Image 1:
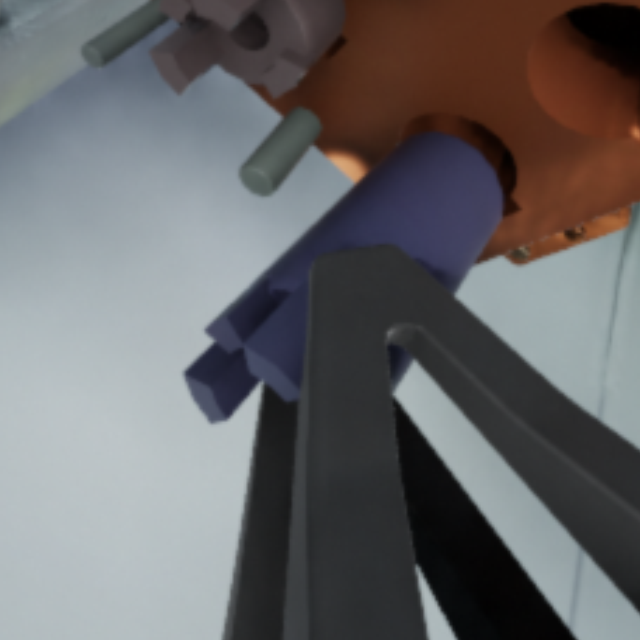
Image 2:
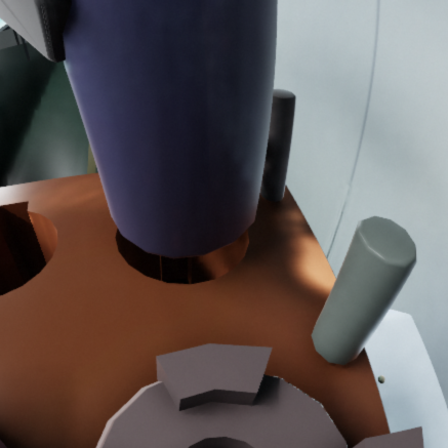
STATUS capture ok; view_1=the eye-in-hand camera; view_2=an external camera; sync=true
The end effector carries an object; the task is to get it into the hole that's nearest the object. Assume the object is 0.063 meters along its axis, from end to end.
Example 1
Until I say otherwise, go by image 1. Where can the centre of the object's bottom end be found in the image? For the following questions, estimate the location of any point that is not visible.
(443, 186)
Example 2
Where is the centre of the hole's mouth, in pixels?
(461, 169)
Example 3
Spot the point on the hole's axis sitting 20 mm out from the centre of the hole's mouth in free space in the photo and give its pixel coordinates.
(432, 232)
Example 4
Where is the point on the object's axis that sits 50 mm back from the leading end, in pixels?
(309, 350)
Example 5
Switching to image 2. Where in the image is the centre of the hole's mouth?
(180, 226)
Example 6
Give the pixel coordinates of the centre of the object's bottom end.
(183, 203)
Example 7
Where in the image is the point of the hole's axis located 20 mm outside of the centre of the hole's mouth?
(177, 143)
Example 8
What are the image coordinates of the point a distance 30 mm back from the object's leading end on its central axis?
(172, 65)
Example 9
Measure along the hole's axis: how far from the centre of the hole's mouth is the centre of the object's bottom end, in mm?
7.6 mm
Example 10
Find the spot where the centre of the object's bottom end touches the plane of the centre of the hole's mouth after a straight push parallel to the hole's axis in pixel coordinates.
(184, 232)
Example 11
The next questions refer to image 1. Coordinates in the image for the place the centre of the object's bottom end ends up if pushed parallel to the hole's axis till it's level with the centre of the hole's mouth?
(453, 164)
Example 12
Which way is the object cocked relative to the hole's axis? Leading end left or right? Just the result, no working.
right
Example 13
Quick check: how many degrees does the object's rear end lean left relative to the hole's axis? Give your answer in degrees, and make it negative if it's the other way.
9
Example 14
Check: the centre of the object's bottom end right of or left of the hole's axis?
left
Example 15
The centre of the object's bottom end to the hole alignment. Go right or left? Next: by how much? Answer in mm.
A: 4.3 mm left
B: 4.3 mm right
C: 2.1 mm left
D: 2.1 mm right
D
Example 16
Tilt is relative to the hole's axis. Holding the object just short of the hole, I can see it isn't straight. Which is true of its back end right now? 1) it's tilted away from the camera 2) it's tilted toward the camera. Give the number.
2
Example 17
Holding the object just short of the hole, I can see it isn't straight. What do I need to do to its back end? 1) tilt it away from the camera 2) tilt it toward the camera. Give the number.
1
